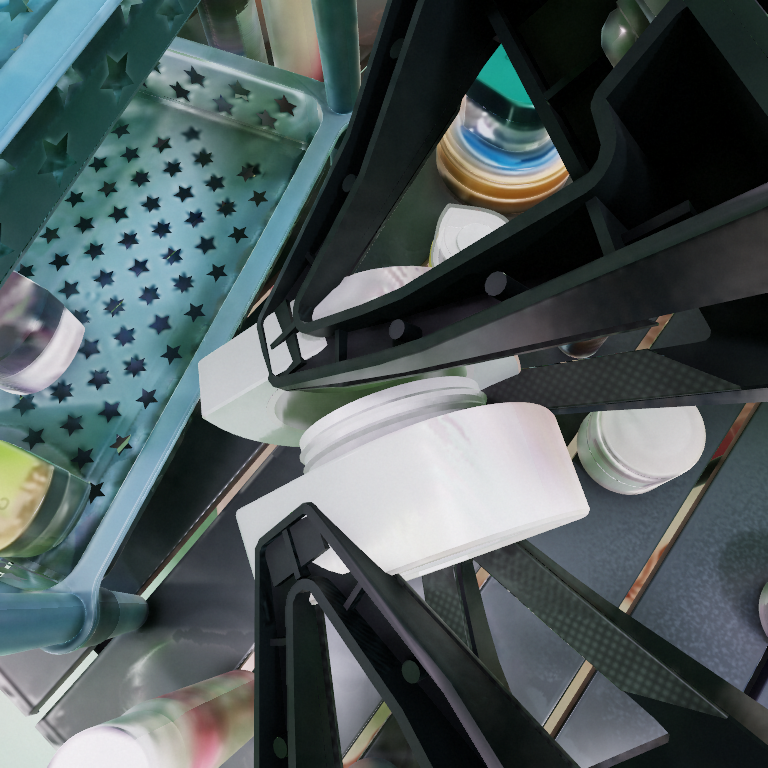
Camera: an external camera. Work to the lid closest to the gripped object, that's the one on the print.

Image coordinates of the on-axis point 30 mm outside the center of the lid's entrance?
(406, 551)
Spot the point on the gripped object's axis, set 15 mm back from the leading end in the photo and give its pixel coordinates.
(415, 493)
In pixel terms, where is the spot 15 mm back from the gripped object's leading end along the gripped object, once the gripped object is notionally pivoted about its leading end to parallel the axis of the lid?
(407, 494)
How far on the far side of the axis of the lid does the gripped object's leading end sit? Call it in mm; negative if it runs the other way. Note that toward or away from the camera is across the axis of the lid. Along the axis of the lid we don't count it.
-1
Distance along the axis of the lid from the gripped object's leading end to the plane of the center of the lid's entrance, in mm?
5 mm
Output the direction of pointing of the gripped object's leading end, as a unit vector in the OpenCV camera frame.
[-0.31, -0.89, 0.32]
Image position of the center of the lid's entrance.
(372, 397)
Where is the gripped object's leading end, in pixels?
(390, 418)
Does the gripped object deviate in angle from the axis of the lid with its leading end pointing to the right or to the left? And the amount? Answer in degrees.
6° left
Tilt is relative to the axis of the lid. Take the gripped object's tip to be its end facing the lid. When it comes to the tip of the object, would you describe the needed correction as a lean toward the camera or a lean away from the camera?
Away
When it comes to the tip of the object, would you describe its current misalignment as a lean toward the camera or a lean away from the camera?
Toward
